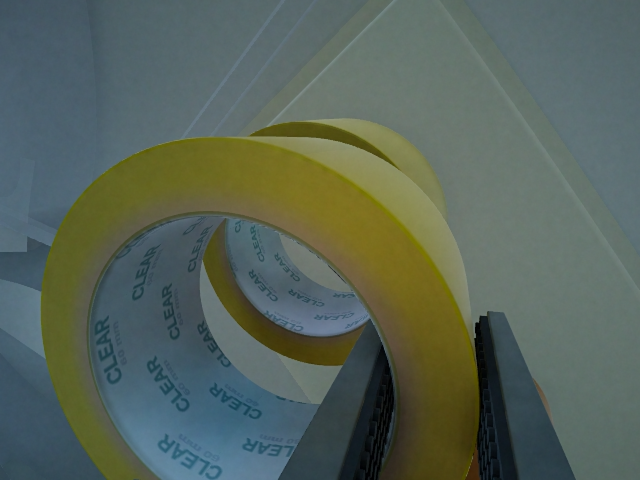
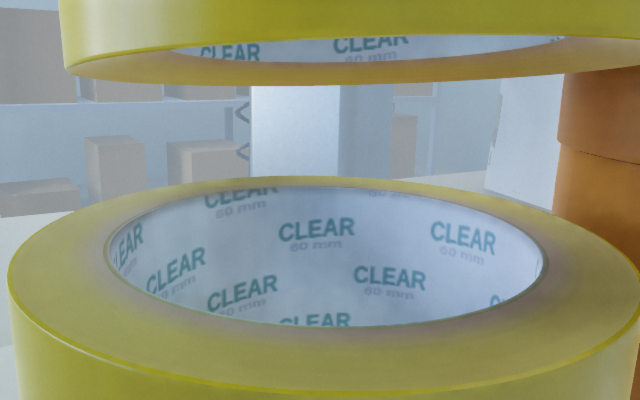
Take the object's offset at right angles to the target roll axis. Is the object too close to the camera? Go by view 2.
No.
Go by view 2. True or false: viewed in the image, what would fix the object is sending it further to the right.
False
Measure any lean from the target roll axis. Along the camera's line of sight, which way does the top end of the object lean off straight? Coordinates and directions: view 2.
Away from the camera
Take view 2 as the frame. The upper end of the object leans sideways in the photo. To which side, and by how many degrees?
Left, 3°
